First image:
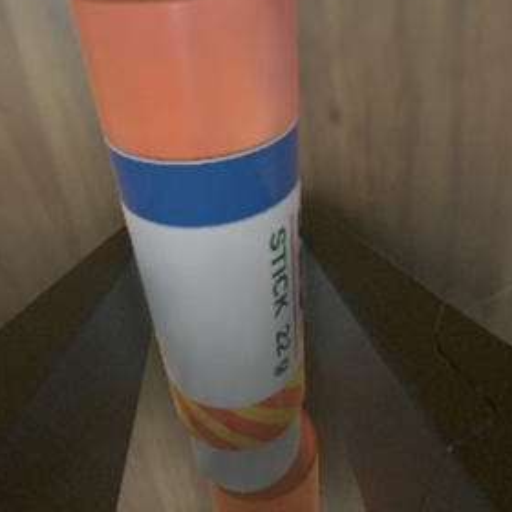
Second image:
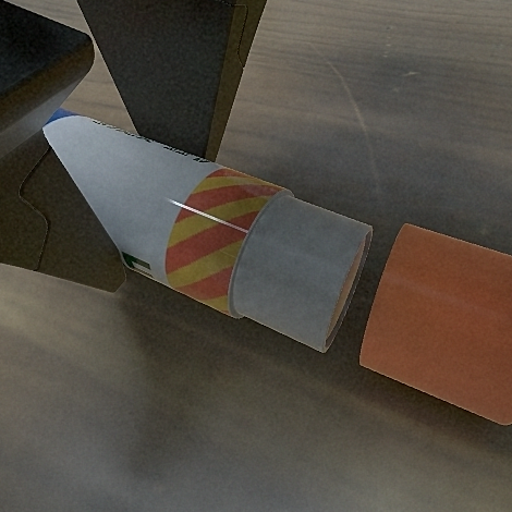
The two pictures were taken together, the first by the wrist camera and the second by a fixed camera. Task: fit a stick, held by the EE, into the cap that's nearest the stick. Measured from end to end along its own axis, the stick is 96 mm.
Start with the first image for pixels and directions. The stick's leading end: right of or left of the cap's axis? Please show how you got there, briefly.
Leading end at [246, 433], cap at [259, 441]
Gap along the axis ≈ 5.9 mm
Pushed straight in, it lands at [248, 450]
Its miss has a component of 12.3 px left
Scale that way ≈ 4.26 px/mm
Offset = 12.3 / 4.26 = 2.9 mm
Answer: left
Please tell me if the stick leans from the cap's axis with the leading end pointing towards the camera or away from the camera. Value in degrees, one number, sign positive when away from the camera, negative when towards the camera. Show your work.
Leading end at [246, 433]
50 mm back along its center line: [223, 268]
If it were straight, that would be at [223, 254]
The difference has a component of 13.9 px towards the camera
At about 3.41 px/mm, that's 13.9 / 3.41 = 4.1 mm
Its back end leans asin(4.1 / 50) = 5° that way, so its leading end points away from the camera
Answer: 5
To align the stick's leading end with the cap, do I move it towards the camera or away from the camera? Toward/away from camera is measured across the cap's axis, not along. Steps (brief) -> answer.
The first image: leading end at [246, 433], cap at [259, 441]
The second image: leading end at [349, 288], cap at [384, 292]
Let g be the gap along the axis, d the offset away from the first image's camera, and s the offset to the right in the first image
s ≈ -2.9 mm
In the first image it looks 1.8 mm out along the axis: 0.56 g + 0.83 d + 0.02 s = 1.8
In the second image it looks 6.2 mm out along the axis: 1.0 g - 0.08 d - 0.05 s = 6.2
Solving: g = 5.9 mm, d = -1.8 mm
Answer: away
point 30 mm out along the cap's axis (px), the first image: [249, 349]
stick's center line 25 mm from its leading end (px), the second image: [234, 240]
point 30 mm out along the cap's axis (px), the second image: [248, 242]
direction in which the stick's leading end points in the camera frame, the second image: [0.91, 0.33, -0.27]
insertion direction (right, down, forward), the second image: [0.90, 0.27, -0.33]
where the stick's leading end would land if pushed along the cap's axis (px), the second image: [380, 299]
